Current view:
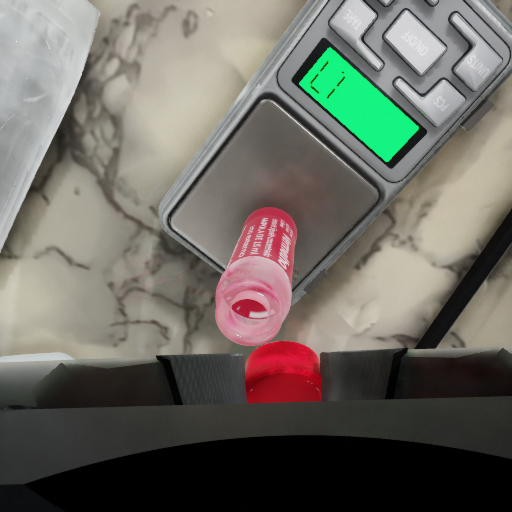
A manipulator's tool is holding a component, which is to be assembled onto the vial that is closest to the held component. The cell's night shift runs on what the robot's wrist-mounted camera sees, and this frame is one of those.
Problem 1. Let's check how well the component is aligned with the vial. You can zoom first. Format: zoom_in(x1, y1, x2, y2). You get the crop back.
zoom_in(170, 190, 410, 430)
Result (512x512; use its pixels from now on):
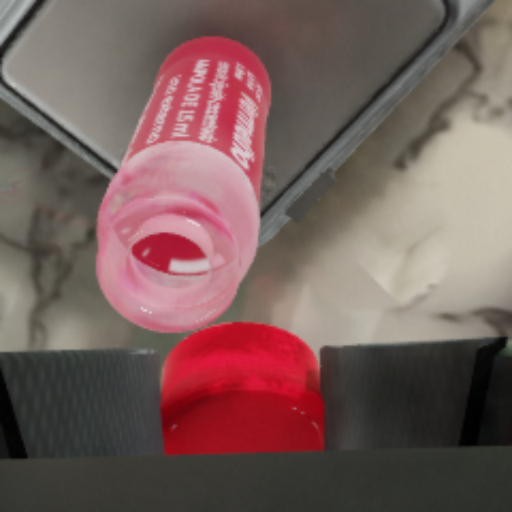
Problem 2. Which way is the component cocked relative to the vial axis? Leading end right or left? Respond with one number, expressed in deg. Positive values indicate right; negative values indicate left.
-8
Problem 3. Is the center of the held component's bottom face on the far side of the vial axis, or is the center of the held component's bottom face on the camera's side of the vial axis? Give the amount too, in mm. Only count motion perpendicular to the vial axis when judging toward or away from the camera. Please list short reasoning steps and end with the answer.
Leading end at (240, 373), vial at (166, 274)
Gap along the axis ≈ 7.2 mm
Pushed straight on, it lands at (244, 334)
Its miss has a component of 45.6 px away from the camera
Scale that way ≈ 7.97 px/mm
Offset = 45.6 / 7.97 = 5.7 mm
Answer: far side, 5.7 mm
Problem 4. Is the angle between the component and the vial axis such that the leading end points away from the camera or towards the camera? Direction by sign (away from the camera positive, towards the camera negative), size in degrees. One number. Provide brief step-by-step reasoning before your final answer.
Leading end at (240, 373)
10 mm back along its center line: (244, 457)
If it were straight, that would be at (234, 436)
The difference has a component of 21.6 px away from the camera
At about 8.64 px/mm, that's 21.6 / 8.64 = 2.5 mm
Its back end leans asin(2.5 / 10) = 14° that way, so its leading end points towards the camera
Answer: -14
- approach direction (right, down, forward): [0.11, -0.37, 0.92]
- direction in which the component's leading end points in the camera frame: [0.01, -0.61, 0.79]
